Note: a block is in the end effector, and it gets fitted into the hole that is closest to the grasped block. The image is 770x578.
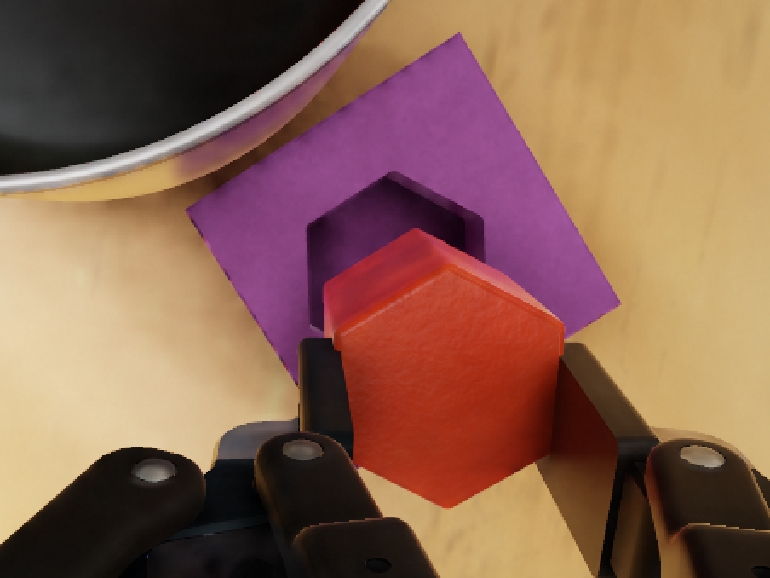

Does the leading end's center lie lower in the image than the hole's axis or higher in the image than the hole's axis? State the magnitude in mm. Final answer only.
Lower, 11 mm
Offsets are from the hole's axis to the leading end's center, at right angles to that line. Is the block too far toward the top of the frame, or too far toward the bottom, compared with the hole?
Too far toward the bottom
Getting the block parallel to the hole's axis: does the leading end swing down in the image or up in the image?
Down
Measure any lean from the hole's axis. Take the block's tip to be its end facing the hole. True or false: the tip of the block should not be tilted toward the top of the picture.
True
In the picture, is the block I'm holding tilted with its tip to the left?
No
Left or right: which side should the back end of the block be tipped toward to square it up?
Right
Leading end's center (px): [415, 330]
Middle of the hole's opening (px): [396, 273]
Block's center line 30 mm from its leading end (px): [439, 374]
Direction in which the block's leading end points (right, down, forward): [0.03, -0.25, 0.97]
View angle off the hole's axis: 10°
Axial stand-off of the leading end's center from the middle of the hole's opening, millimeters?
Unclear from nearly end-on: probably 0 to 15 mm. A look from the side would help.
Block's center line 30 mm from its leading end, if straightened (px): [447, 348]
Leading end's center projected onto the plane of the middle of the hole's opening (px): [406, 325]
